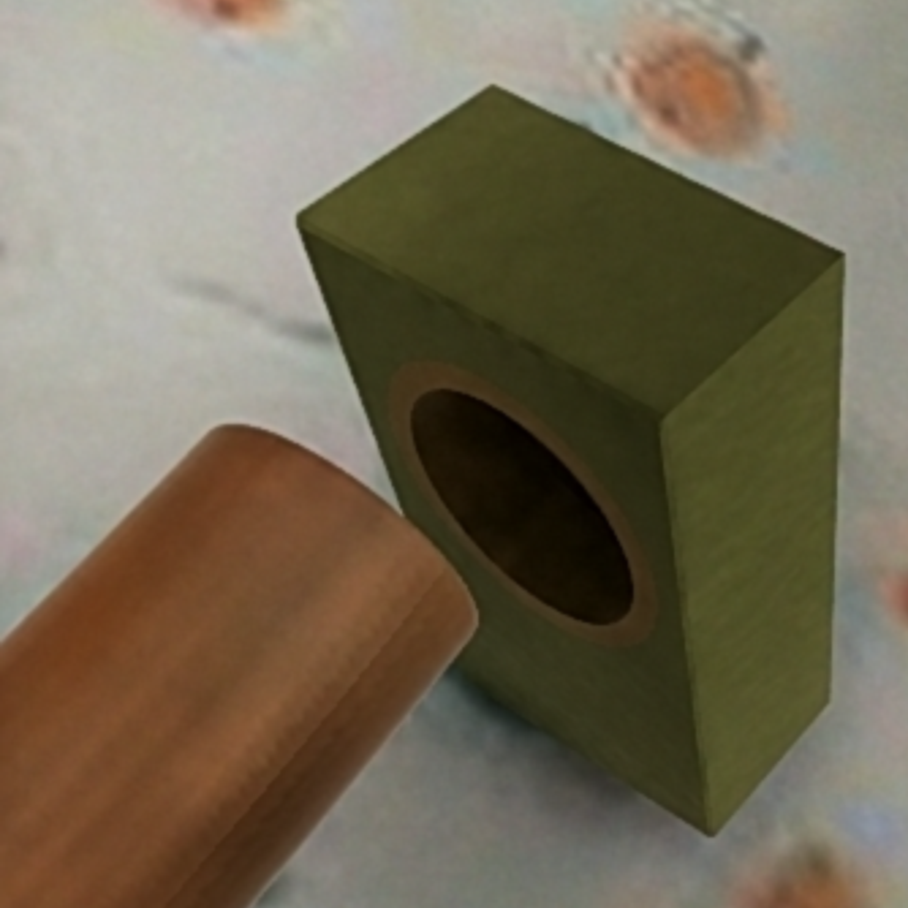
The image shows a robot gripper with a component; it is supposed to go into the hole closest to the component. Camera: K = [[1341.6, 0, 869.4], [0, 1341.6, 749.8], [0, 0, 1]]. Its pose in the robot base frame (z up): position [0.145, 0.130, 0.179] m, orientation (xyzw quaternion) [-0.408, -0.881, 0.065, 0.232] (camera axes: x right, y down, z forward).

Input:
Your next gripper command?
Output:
Tilt the component's back end 8 degrees toward the top of the picture, pivoting on its leading end. Move the component 8.5 mm toward the bottom of the picture and 14.1 mm further from the camera. Then slide it straight in.

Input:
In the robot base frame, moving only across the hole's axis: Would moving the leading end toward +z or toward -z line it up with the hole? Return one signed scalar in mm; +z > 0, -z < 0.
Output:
-15.9

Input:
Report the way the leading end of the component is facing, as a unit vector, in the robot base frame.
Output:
[-0.99, -0.13, 0.05]

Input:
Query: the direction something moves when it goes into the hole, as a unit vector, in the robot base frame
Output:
[-1.00, 0.00, 0.00]

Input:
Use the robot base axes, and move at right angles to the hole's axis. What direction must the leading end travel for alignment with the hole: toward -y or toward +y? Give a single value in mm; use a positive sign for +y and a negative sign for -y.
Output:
+4.2

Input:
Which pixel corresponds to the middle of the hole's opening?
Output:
(521, 514)

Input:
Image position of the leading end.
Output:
(359, 527)

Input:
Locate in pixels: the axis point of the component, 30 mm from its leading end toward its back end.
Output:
(112, 808)

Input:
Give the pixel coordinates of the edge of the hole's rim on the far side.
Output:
(477, 547)

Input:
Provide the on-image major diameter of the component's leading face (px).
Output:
324 px

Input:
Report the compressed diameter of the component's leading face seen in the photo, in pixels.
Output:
96 px

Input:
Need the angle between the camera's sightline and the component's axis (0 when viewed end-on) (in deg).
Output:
71 degrees

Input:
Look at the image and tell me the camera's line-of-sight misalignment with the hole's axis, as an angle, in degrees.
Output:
65 degrees

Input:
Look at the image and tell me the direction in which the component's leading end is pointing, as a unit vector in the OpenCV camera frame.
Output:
[0.48, -0.78, 0.40]

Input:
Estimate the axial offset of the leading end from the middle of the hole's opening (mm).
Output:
18.5 mm

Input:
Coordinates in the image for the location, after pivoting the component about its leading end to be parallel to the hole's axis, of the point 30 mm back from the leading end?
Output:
(65, 771)

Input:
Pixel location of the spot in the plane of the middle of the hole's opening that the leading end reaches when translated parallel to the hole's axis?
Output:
(508, 403)
